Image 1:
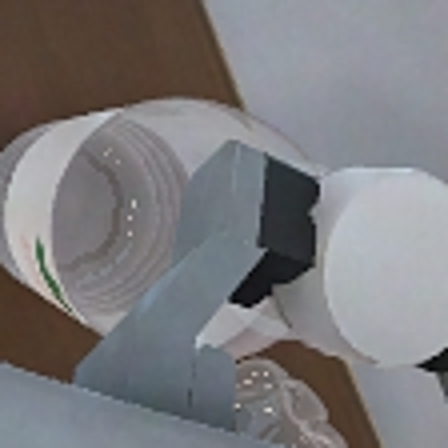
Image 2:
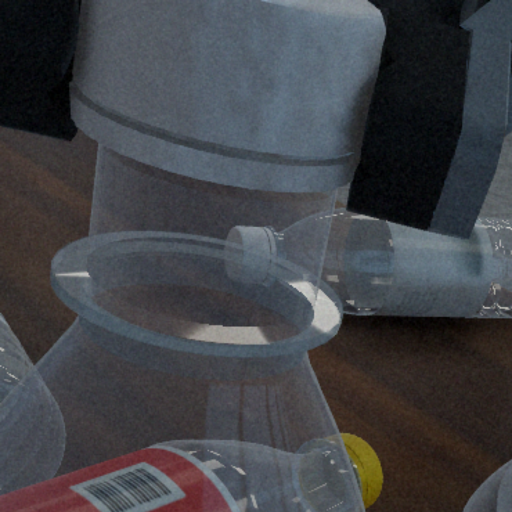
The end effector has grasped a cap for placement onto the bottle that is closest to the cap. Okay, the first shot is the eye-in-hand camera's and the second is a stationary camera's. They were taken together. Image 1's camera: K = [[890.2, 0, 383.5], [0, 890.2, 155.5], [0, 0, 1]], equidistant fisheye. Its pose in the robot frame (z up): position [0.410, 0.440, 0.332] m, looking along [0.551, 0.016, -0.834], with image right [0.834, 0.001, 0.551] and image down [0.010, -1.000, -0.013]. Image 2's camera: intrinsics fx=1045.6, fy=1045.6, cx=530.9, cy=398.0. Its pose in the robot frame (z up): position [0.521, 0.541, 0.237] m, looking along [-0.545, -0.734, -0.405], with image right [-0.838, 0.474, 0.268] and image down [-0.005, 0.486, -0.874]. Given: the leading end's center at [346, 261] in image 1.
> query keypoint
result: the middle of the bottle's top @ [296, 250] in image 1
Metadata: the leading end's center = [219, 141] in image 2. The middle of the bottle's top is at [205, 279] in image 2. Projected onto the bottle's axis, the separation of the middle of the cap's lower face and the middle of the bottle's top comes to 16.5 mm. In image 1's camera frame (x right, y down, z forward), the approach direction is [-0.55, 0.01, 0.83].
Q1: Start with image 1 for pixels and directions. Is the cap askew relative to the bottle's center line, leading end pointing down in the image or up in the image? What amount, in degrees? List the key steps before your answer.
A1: Leading end at [346, 261]
10 mm back along its center line: [379, 266]
If it were straight, that would be at [379, 267]
The difference has a component of 1.0 px up in the image
At about 6.36 px/mm, that's 1.0 / 6.36 = 0.2 mm
Its back end leans asin(0.2 / 10) = 1° that way, so its leading end points down in the image
=> Down, 1°
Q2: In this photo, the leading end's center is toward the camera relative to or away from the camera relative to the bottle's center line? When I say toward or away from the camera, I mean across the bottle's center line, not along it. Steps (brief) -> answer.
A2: Image 1: leading end at [346, 261], bottle at [296, 250]
Image 2: leading end at [219, 141], bottle at [205, 279]
Let g be the gap along the axis, d the offset away from image 1's camera, and s the offset downward in image 1
s ≈ 0.4 mm
In image 1 it looks 8.4 mm out along the axis: 0.47 g + 0.88 d = 8.4
In image 2 it looks 15.5 mm out along the axis: 0.93 g - 0.04 d + 0.37 s = 15.5
Solving: g = 16.5 mm, d = 0.7 mm
=> Away
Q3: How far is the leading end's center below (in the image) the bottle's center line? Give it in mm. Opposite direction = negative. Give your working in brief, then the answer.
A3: Leading end at [346, 261], bottle at [296, 250]
Gap along the axis ≈ 16.5 mm
Pushed straight on, it lands at [299, 253]
Its miss has a component of 2.3 px down in the image
Scale that way ≈ 5.48 px/mm
Offset = 2.3 / 5.48 = 0.4 mm
=> +0.4
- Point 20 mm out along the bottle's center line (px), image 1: [354, 260]
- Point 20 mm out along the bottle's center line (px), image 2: [230, 113]
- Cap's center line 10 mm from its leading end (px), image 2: [233, 51]
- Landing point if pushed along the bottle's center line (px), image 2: [198, 277]
